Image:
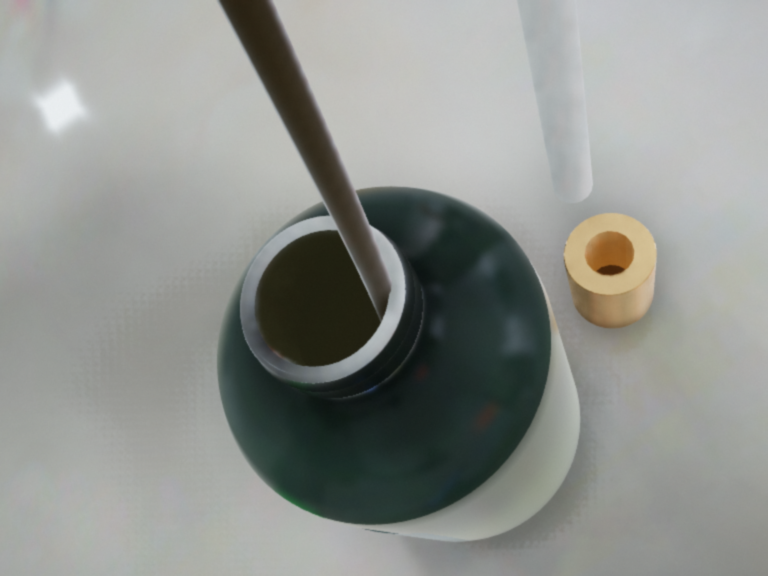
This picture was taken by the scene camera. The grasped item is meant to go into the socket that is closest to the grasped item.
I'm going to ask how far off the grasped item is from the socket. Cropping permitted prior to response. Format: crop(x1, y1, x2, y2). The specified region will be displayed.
crop(450, 70, 700, 320)
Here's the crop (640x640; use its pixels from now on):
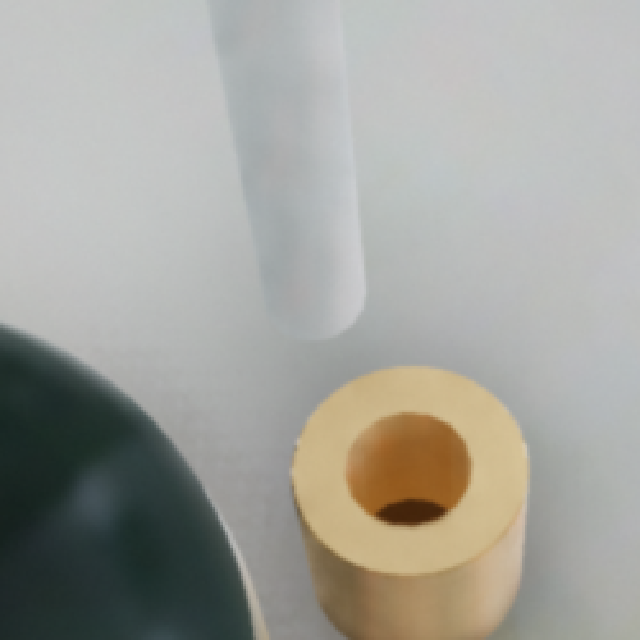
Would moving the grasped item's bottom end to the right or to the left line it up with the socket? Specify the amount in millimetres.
6 mm right
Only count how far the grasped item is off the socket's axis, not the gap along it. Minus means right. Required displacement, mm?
-6 mm
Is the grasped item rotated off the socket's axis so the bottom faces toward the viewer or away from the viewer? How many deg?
1° toward
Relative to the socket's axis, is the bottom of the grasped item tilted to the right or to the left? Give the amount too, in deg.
0°
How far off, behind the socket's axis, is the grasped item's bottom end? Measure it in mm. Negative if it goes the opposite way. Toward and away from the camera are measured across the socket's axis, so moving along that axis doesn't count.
+6
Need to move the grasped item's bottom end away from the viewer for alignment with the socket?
no
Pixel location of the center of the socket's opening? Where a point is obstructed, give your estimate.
(407, 468)
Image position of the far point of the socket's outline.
(401, 412)
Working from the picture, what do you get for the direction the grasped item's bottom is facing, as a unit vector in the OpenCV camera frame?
[0.29, 0.34, 0.90]
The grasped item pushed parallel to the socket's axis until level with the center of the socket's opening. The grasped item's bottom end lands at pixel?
(333, 420)
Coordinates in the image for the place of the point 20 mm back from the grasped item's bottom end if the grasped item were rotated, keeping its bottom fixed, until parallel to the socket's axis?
(296, 176)
